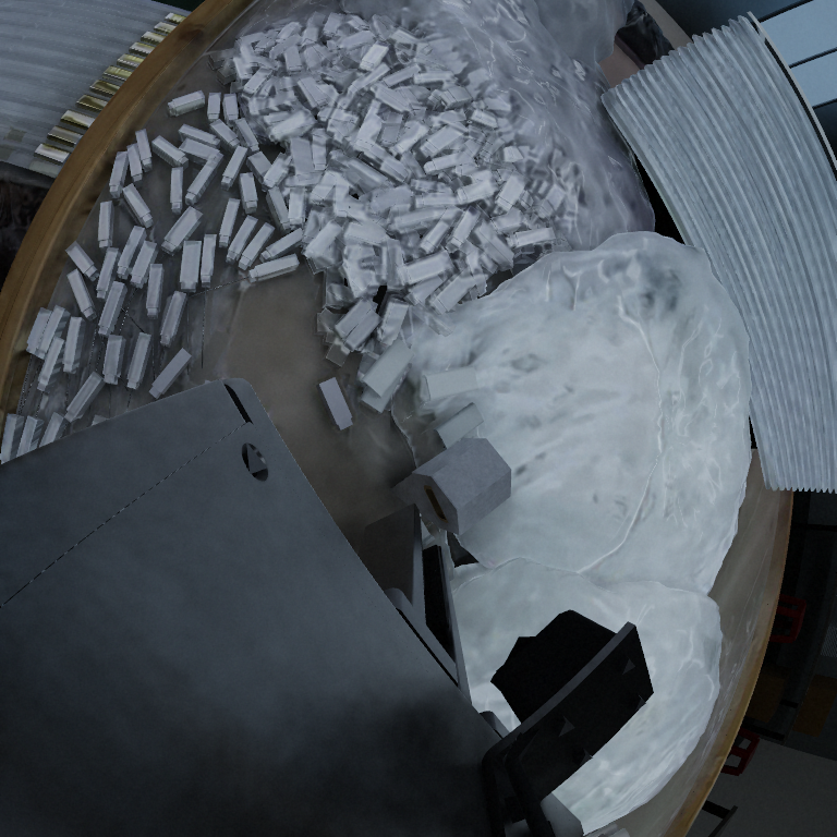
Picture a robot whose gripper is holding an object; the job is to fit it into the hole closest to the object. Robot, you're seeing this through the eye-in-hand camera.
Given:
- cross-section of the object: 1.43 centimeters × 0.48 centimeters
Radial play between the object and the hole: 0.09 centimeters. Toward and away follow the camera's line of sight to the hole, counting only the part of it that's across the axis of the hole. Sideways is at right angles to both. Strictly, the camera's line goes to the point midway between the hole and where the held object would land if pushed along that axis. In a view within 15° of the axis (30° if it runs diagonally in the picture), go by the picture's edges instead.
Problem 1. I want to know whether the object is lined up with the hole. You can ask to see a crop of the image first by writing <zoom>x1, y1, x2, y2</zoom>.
<zoom>390, 450, 500, 560</zoom>
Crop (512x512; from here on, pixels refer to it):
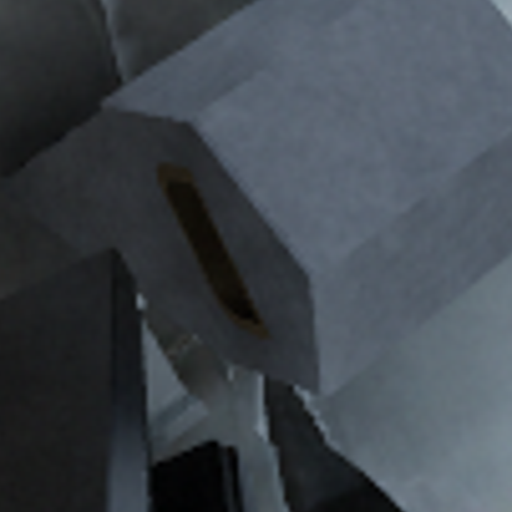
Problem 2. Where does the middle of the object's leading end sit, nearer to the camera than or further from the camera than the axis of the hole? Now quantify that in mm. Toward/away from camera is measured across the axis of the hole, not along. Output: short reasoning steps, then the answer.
Leading end at (162, 348), hole at (209, 250)
Gap along the axis ≈ 11.3 mm
Pushed straight in, it lands at (255, 282)
Its miss has a component of 18.7 px nearer to the camera
Scale that way ≈ 3.8 px/mm
Offset = 18.7 / 3.8 = 4.9 mm
=> nearer, 4.9 mm
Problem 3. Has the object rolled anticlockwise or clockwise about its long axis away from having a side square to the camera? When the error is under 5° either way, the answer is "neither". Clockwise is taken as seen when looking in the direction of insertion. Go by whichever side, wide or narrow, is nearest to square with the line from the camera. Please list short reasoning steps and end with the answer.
Across its leading end, its midline runs from (126, 287) to (198, 407)
Square to the camera, that would run from (116, 287) to (209, 409)
So it's rolled about 26° clockwise
=> clockwise
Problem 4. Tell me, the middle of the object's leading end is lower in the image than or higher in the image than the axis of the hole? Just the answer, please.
lower
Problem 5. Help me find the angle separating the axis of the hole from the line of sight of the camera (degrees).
69°
